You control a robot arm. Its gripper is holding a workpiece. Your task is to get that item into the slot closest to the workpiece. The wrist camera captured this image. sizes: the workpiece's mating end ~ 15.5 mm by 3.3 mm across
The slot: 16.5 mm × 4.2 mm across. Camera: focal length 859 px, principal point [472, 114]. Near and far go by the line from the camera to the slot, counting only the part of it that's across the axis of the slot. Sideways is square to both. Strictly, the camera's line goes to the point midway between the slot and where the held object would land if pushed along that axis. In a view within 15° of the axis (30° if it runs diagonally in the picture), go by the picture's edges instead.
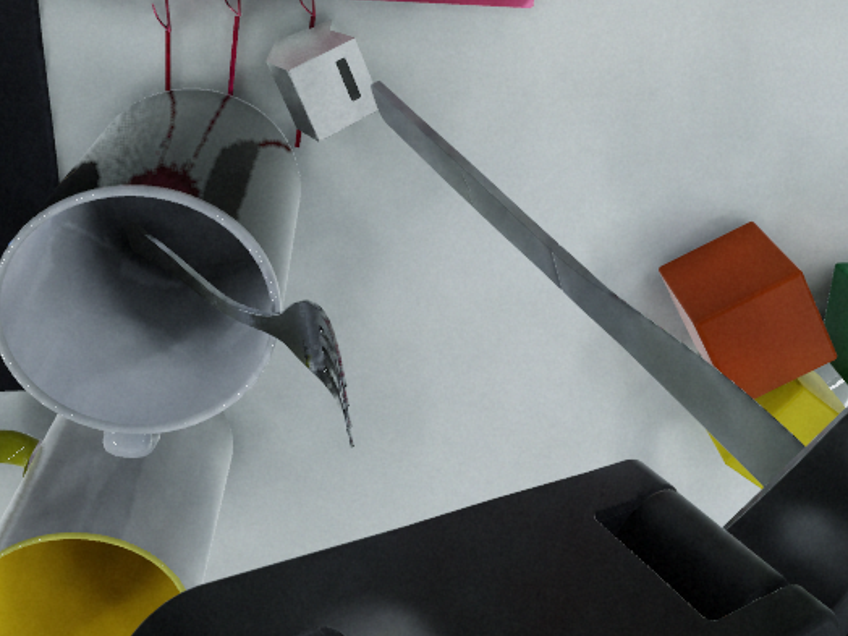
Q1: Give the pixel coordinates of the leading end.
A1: [378, 98]

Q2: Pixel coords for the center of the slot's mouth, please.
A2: [348, 79]

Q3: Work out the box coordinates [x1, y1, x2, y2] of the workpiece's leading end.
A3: [368, 79, 388, 116]

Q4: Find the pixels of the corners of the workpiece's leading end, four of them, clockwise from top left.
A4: [368, 83], [377, 79], [388, 112], [380, 116]

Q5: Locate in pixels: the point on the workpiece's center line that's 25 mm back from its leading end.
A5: [407, 124]

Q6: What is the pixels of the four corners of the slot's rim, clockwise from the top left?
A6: [334, 61], [345, 56], [361, 96], [351, 102]

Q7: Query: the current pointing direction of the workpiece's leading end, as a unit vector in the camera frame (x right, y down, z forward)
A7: [-0.44, -0.34, 0.83]

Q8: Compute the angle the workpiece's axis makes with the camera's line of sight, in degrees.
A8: 28

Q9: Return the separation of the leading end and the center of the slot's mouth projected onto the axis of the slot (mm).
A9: 30.8

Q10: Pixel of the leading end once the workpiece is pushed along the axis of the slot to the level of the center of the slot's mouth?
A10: [344, 83]

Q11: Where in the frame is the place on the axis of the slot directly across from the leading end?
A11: [383, 94]

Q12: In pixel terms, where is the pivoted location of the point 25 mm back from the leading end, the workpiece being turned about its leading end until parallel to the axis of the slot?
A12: [412, 112]

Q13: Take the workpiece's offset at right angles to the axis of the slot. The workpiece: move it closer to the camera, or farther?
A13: Farther

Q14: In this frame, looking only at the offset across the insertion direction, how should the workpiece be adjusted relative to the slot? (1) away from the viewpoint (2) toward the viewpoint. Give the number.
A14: 1

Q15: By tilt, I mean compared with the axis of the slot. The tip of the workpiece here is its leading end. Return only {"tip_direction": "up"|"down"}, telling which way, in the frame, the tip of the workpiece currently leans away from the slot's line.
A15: {"tip_direction": "up"}

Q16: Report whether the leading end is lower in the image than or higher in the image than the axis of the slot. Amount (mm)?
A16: 1.9 mm lower

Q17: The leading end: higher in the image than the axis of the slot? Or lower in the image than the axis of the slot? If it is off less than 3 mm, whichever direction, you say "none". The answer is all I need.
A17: none
